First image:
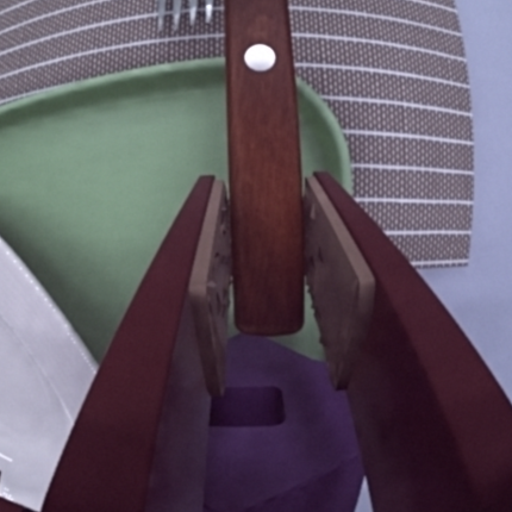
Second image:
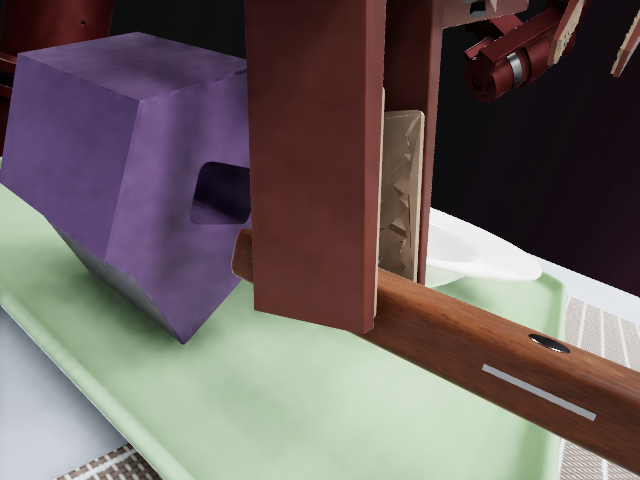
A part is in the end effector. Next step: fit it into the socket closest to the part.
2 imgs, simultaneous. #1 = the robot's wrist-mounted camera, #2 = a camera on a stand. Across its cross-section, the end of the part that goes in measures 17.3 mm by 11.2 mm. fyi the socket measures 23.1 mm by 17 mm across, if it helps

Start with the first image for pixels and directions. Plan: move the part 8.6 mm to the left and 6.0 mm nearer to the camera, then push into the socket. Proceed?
Not yet. Swing the part's back end 5° further from the camera, pivoting on its leading end. Then make that move, and guide it straight in.
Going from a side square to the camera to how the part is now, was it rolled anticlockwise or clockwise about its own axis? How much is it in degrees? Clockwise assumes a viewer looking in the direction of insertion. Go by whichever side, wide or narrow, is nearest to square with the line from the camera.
0°
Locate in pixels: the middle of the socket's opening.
(240, 405)
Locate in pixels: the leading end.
(269, 329)
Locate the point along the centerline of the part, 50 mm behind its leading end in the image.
(262, 120)
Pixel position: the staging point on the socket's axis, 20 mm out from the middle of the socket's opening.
(234, 340)
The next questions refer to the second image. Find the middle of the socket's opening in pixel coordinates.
(227, 195)
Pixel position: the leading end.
(251, 247)
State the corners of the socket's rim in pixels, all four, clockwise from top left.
(202, 159), (262, 170), (246, 224), (185, 224)
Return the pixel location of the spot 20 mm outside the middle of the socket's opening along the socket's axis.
(282, 222)
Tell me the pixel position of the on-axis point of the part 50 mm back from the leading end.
(457, 341)
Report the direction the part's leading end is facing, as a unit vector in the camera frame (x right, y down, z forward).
[-0.80, -0.32, 0.50]
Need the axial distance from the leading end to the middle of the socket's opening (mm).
19.3 mm
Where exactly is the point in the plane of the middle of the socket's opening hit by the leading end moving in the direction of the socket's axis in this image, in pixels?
(197, 217)
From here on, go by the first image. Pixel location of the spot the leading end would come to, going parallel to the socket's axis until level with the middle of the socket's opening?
(271, 390)
